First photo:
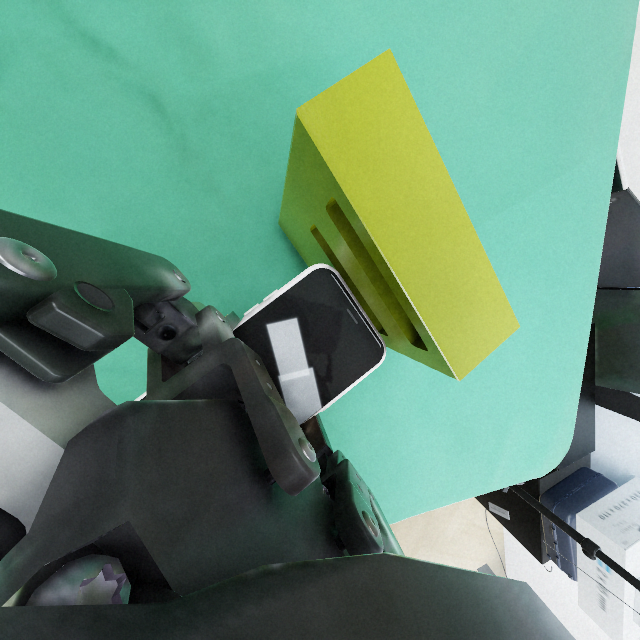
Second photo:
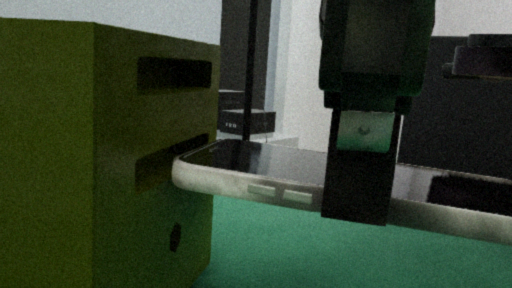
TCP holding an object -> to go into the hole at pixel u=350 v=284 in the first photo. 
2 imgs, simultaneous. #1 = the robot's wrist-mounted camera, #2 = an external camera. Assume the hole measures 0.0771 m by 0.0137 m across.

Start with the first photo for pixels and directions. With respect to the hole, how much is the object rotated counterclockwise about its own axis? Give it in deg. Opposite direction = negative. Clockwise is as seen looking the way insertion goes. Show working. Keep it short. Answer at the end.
Across its leading end, its midline runs from (332, 265) to (384, 344)
Matched to the hole, that would run from (332, 265) to (385, 344)
So it's rolled about 0°
So: 0
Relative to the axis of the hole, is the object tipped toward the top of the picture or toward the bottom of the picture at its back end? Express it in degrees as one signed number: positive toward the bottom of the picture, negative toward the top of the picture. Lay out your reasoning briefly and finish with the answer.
Leading end at (360, 307)
50 mm back along its center line: (294, 357)
If it were straight, that would be at (295, 359)
The difference has a component of 1.5 px toward the top of the picture
At about 1.7 px/mm, that's 1.5 / 1.7 = 0.9 mm
Its back end leans asin(0.9 / 50) = 1° that way, so its leading end points toward the bottom of the picture
So: -1
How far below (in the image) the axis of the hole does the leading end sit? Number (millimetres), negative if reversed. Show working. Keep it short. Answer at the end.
Leading end at (360, 307), hole at (350, 284)
Gap along the axis ≈ 2.0 mm
Pushed straight in, it lands at (362, 305)
Its miss has a component of 23.9 px toward the bottom of the picture
Scale that way ≈ 1.68 px/mm
Offset = 23.9 / 1.68 = 14.2 mm
So: +14.2
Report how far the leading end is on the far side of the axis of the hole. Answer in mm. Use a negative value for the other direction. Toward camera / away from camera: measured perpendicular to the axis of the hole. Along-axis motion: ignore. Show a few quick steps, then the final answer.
The first photo: leading end at (360, 307), hole at (350, 284)
The second photo: leading end at (195, 157), hole at (178, 159)
Let g be the gap along the axis, d the offset away from the first photo's camera, and s the offset downward in the first photo
s ≈ 14.2 mm
In the first photo it looks 3.4 mm out along the axis: 0.95 g + 0.3 d - 0.02 s = 3.4
In the second photo it looks -1.5 mm across the axis (down is positive): 0.89 d - 0.46 s = -1.5
Solving: g = 2.1 mm, d = 5.7 mm
So: +5.7
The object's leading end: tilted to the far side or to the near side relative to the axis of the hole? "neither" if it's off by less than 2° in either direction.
Near side
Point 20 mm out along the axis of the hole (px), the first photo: (323, 305)
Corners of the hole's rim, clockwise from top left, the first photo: (313, 222), (389, 337), (378, 332), (308, 229)
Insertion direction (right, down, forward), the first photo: [0.78, -0.61, 0.11]
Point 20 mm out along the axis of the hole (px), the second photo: (224, 164)
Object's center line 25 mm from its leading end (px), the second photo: (249, 166)
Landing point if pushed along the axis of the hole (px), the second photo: (191, 157)
